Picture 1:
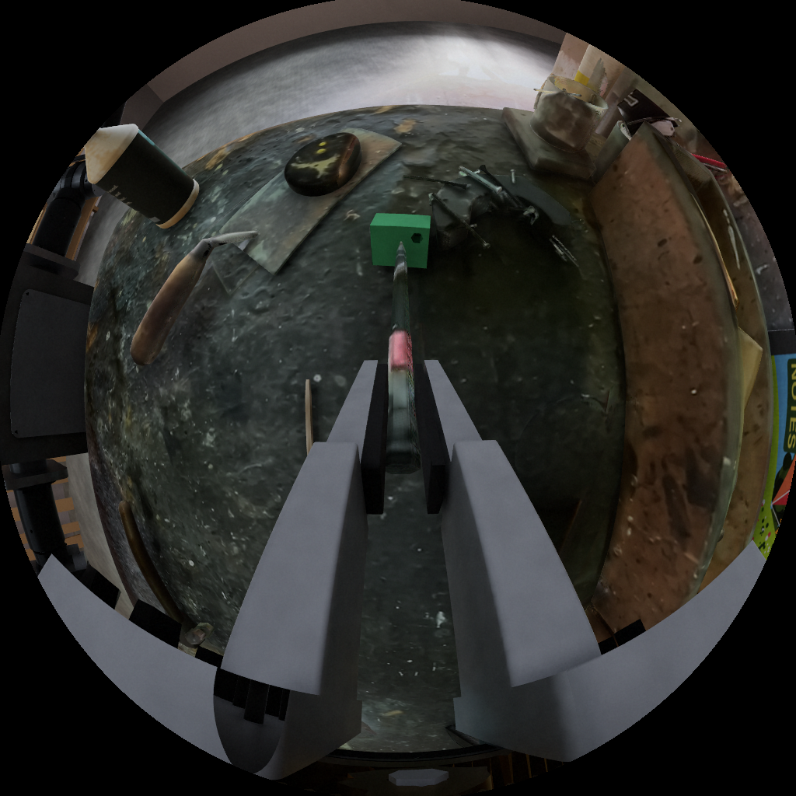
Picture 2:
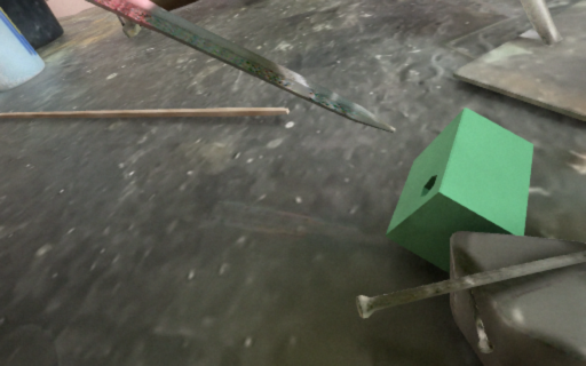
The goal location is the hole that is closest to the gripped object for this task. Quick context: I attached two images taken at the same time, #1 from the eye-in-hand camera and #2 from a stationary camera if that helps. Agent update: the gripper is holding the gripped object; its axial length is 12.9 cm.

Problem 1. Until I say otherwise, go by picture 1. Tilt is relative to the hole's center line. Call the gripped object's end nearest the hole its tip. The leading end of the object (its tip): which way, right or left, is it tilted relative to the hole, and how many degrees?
Left, 5.8°
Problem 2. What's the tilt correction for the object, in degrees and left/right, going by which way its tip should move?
5.8° right
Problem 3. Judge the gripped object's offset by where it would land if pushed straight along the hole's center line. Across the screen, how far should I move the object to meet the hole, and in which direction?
9.0 mm to the right
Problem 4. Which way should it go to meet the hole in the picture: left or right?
Right
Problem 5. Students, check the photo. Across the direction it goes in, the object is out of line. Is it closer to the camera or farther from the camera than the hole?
Closer
